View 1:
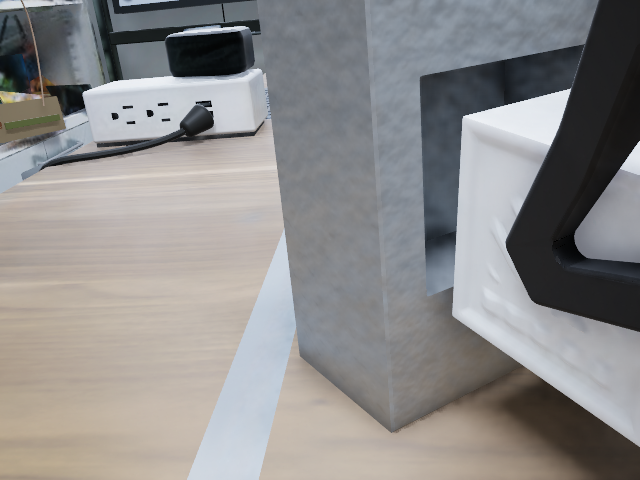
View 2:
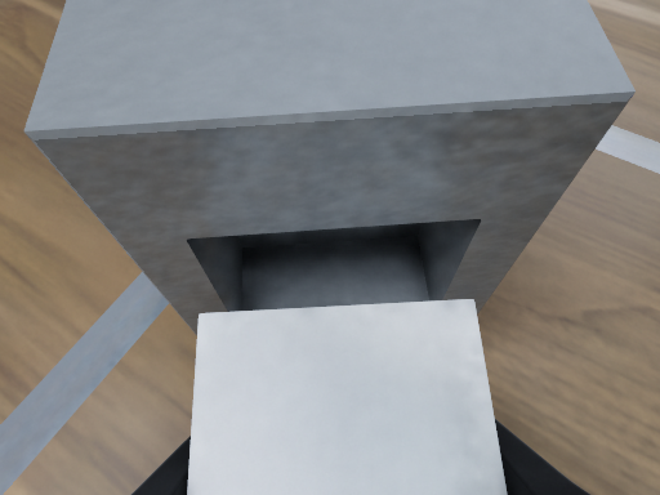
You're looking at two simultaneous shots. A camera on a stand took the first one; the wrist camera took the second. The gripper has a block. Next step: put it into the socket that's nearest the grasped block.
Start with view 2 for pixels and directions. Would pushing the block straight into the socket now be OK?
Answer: Not yet. Tilt the block's rear end 6 degrees toward the viewer, pivoting on its leading end. Move the block 5.0 mm toward the viewer. Then slide it straight in.
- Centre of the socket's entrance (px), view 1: (508, 168)
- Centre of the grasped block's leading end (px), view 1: (536, 194)
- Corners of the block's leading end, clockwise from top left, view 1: (460, 115), (623, 73), (593, 254), (450, 315)
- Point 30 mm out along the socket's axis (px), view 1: (612, 193)
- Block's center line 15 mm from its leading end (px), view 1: (586, 216)
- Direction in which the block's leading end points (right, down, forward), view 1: [-0.51, -0.38, 0.77]
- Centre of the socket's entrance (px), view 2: (335, 287)
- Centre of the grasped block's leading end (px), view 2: (338, 332)
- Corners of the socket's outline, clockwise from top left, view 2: (185, 239), (482, 218), (433, 318), (240, 332)
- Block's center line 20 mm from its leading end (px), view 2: (342, 420)
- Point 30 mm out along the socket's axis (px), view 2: (346, 417)
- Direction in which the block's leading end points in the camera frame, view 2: [-0.05, -0.92, 0.38]
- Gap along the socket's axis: 9.5 mm
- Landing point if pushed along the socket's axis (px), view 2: (335, 295)
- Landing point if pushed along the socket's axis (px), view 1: (507, 187)
